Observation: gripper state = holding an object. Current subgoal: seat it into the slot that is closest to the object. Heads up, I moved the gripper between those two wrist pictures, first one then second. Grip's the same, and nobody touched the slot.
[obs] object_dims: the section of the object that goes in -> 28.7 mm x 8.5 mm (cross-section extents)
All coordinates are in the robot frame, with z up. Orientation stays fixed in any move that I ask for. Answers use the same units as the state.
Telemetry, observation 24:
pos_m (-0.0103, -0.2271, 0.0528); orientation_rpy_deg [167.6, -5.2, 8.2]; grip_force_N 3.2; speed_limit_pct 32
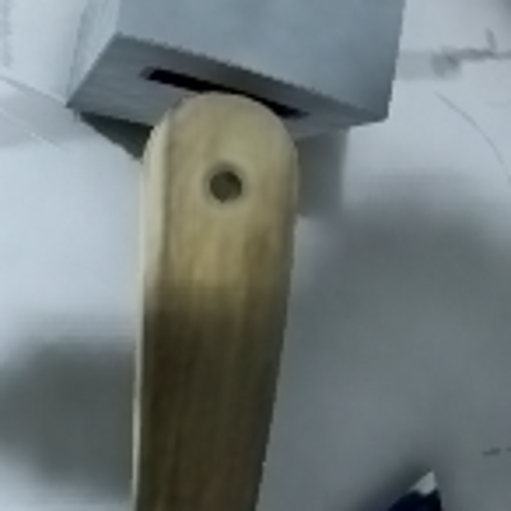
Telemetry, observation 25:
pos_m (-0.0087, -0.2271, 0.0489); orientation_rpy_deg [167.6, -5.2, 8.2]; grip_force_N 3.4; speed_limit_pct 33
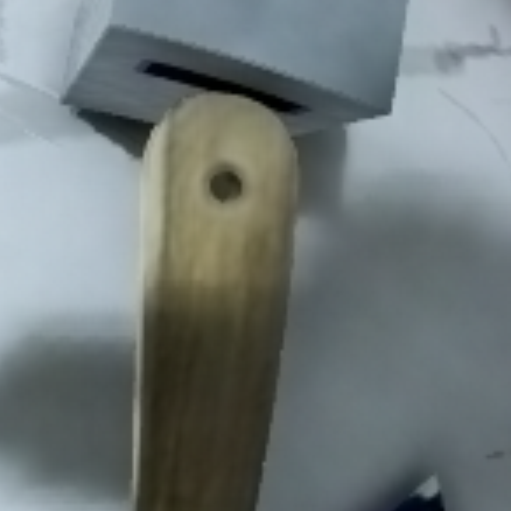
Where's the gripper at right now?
(-0.0087, -0.2271, 0.0489)
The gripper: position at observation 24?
(-0.0103, -0.2271, 0.0528)
